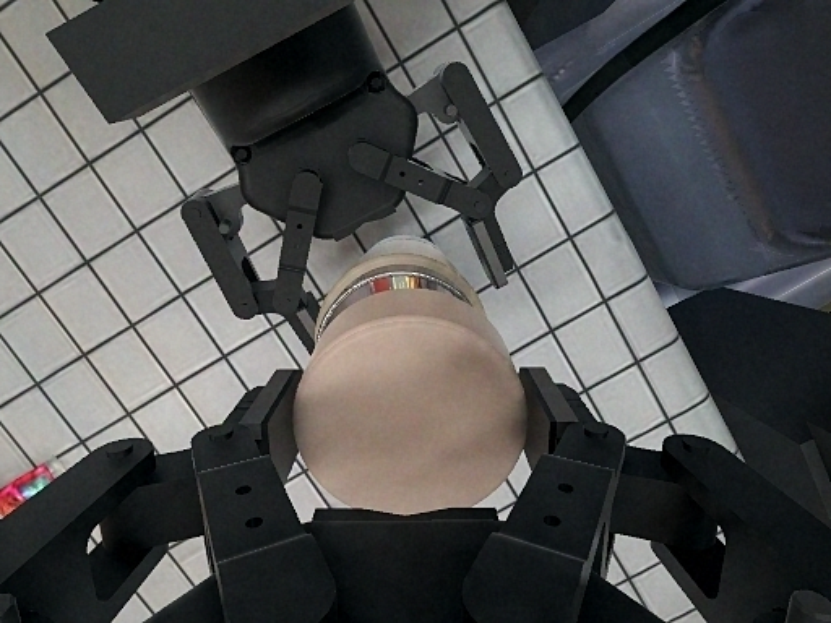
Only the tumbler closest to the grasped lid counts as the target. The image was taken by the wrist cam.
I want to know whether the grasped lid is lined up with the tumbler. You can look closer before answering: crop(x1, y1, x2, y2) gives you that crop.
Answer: crop(180, 120, 590, 530)
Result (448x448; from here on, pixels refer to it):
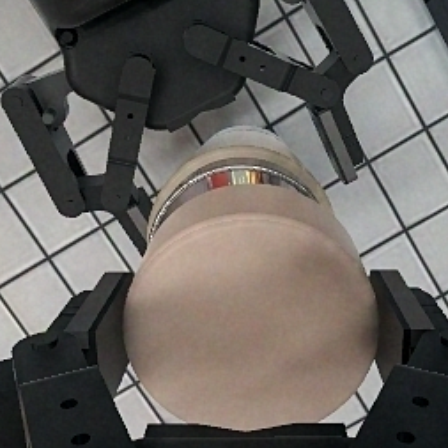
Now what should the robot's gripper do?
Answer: Swing the grasped lid's back end 9.0 deg nearer to the camera, pivoting on its leading end. Move the grasped lid 3.1 mm to the left and 6.8 mm nearer to the camera. Then slide it straight on.
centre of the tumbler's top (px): (241, 258)
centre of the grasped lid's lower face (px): (252, 288)
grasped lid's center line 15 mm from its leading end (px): (251, 315)
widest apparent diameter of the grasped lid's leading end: 222 px
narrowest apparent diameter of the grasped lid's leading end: 198 px
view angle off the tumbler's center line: 15.9 deg
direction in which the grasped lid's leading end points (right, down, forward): [0.00, -0.34, 0.94]
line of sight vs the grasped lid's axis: 27.9 deg
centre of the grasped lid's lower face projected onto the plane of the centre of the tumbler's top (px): (251, 280)
